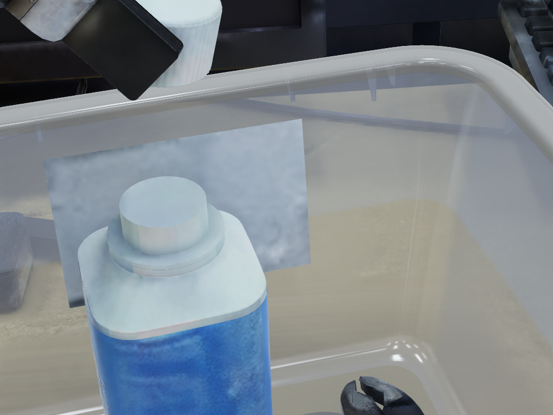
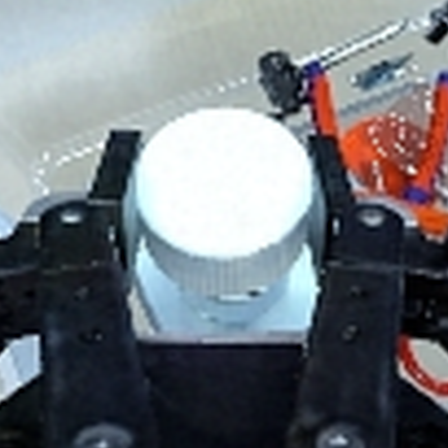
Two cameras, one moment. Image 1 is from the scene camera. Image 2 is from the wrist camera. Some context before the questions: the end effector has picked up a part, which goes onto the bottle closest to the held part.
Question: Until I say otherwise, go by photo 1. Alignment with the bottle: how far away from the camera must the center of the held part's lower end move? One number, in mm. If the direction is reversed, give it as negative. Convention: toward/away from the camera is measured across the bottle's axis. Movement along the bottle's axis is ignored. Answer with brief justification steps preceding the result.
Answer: Photo 1: lower end at [144, 53], bottle at [162, 201]
Photo 2: lower end at [226, 221], bottle at [235, 255]
Let g be the gap along the axis, d the offset away from photo 1's camera, and s the offset to the right in photo 1
s ≈ -0.6 mm
In photo 1 it looks 44.4 mm out along the axis: 0.81 g + 0.58 d = 44.4
In photo 2 it looks -4.6 mm across the axis (right is positive): -0.82 d - 0.57 s = -4.6
Solving: g = 50.5 mm, d = 6.0 mm
=> -6.0
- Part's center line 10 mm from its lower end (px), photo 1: [149, 23]
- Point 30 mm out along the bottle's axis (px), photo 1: [153, 121]
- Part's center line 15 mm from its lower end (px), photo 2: [224, 189]
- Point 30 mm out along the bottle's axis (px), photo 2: [242, 232]
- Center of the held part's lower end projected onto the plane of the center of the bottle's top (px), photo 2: [217, 263]
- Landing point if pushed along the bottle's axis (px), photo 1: [159, 190]
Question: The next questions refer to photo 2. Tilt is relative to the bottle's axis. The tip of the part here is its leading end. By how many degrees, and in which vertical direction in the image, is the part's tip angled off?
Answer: 14° down
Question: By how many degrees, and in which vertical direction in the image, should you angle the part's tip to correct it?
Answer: 14° up
